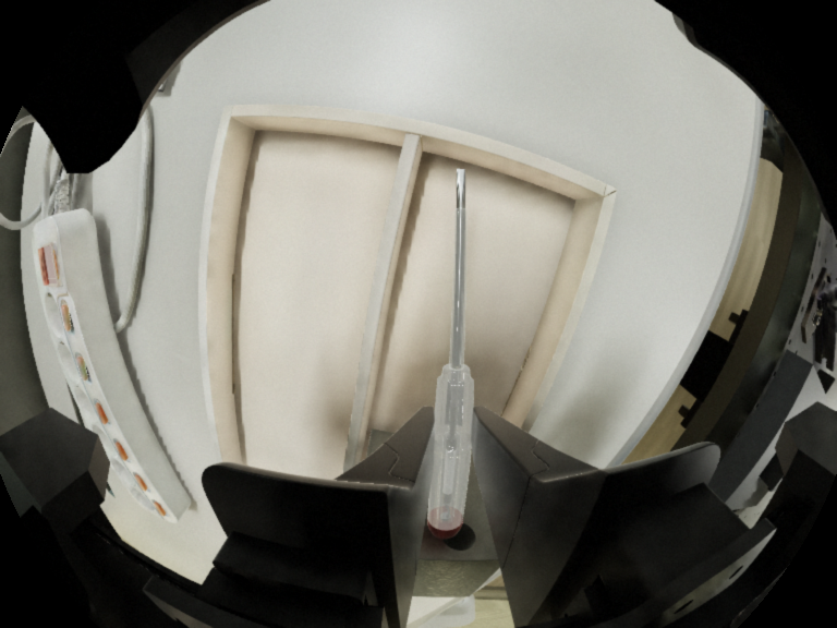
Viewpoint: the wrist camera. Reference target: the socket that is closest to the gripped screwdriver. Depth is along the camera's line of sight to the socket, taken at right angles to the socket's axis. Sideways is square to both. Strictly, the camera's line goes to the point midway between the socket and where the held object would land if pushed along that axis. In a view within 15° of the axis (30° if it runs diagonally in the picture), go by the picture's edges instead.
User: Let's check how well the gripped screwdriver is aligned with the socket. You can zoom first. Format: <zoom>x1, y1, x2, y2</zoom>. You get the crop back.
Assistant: <zoom>370, 430, 530, 590</zoom>
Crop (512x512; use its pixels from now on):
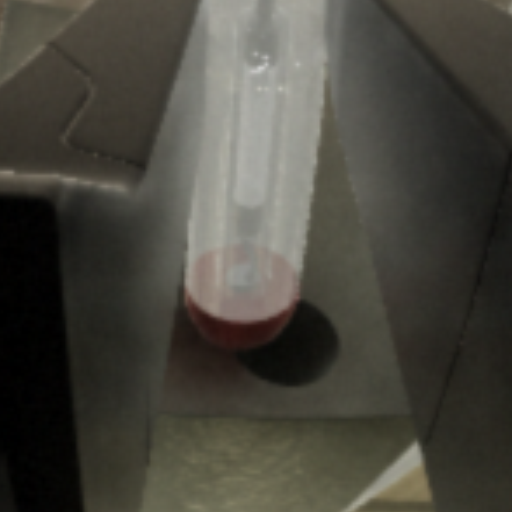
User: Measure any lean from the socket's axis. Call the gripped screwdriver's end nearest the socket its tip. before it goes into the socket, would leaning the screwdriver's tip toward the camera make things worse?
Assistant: yes
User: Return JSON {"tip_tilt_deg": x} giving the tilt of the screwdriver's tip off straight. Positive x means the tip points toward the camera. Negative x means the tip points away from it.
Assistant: {"tip_tilt_deg": 2}
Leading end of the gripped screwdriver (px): (238, 321)
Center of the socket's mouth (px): (285, 339)
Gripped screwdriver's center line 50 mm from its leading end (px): (263, 33)
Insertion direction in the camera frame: [-0.23, 0.92, 0.31]
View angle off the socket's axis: 36°
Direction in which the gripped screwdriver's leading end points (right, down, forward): [-0.01, 0.99, 0.17]
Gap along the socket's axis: 3.0 mm
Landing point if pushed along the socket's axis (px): (232, 331)
